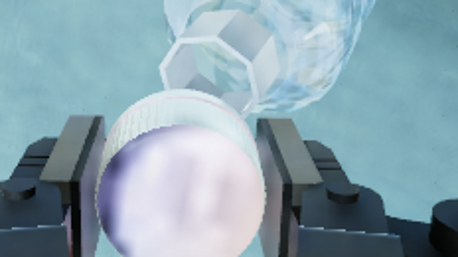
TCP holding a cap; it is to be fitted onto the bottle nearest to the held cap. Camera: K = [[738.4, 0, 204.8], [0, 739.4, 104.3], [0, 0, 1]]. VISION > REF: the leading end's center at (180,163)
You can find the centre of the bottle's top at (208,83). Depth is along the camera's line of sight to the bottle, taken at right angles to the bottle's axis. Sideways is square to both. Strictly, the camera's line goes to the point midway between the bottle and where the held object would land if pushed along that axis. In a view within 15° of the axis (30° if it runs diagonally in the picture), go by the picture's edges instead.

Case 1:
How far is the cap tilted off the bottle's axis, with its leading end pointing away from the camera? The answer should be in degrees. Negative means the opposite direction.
25
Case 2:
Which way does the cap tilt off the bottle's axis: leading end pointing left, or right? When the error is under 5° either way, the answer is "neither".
left
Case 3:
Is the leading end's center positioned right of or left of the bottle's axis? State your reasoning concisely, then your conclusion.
Leading end at (180,163), bottle at (208,83)
Gap along the axis ≈ 33.2 mm
Pushed straight on, it lands at (235,89)
Its miss has a component of 25.0 px right
Scale that way ≈ 4.07 px/mm
Offset = 25.0 / 4.07 = 6.1 mm
=> right
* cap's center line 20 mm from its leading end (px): (180,204)
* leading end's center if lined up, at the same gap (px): (150,155)
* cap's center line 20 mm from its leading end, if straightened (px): (138,221)
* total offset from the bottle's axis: 7.1 mm
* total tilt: 27°
